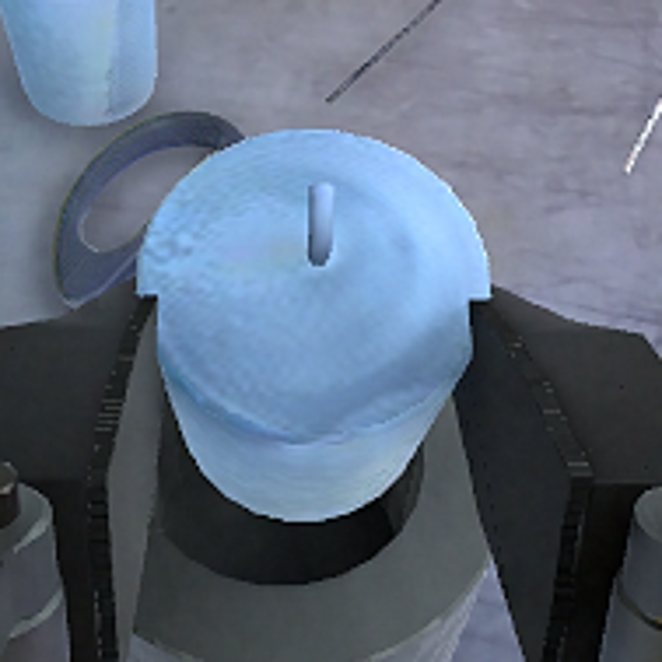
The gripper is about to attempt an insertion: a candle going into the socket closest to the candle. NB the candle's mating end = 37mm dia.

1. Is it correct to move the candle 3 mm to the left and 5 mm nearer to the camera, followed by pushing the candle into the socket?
No. Swing the candle's tail end 11.8 degrees further from the camera, pivoting on its bottom. Then make that move, and push it straight in.

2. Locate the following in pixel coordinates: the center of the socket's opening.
[280, 452]

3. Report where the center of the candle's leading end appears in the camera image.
[301, 410]

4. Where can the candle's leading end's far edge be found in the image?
[306, 305]

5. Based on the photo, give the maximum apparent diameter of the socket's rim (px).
290 px

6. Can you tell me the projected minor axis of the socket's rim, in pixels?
249 px

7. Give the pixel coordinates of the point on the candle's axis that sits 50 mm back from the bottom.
[318, 225]

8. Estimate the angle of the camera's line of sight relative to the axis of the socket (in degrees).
31.0 degrees

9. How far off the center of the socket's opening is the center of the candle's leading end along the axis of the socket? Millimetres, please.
4 mm

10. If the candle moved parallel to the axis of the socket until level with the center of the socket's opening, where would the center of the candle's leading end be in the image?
[300, 425]

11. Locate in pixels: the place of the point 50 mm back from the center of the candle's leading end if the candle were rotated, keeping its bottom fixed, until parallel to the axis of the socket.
[318, 145]

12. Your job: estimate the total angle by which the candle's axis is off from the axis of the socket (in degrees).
11.8 degrees
